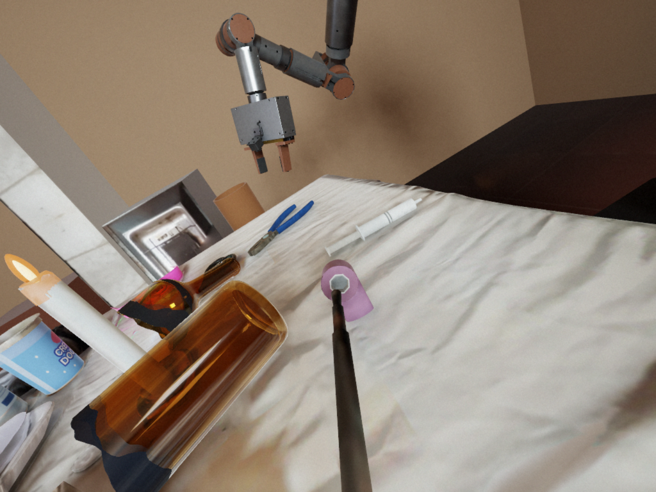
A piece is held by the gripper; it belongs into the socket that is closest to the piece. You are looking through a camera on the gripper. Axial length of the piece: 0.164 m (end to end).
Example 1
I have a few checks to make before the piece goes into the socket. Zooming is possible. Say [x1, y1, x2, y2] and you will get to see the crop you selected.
[270, 240, 370, 340]
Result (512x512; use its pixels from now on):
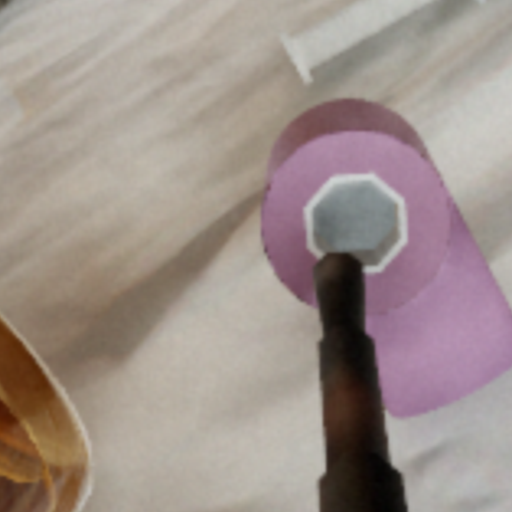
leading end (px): [338, 271]
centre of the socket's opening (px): [356, 224]
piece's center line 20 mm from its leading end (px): [346, 352]
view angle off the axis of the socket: 13°
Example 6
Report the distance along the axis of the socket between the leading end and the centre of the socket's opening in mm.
Hard to tell from nearly end-on: about 20 to 44 mm. A side view would settle it.
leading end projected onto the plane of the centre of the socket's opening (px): [333, 227]
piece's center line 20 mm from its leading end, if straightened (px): [342, 315]
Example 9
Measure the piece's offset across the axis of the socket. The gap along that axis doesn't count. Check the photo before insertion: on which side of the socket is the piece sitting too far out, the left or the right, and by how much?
The left, 3.2 mm
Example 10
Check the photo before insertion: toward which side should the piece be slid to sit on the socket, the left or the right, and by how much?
The right, 3.2 mm
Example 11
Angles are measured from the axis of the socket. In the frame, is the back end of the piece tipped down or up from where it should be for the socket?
down
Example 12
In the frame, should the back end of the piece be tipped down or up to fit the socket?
up
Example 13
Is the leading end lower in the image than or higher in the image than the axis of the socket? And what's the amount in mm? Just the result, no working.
0.4 mm lower
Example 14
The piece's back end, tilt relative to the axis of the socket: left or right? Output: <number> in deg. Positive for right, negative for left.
+1
